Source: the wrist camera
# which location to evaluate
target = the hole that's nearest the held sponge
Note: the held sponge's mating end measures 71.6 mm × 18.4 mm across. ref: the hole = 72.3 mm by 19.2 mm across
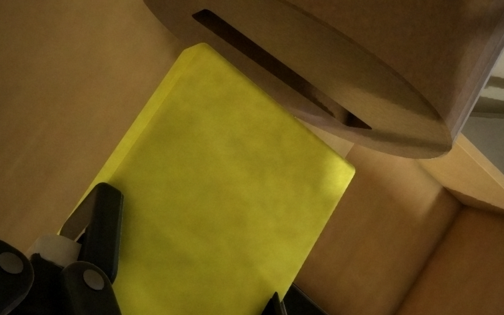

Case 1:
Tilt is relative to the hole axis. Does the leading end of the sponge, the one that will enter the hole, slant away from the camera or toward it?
away
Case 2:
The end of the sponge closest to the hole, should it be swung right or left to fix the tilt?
It should be swung left.
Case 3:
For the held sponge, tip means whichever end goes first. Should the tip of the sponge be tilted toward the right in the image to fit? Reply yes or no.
no
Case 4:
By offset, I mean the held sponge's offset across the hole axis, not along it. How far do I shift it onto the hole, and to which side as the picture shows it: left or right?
3 mm to the left
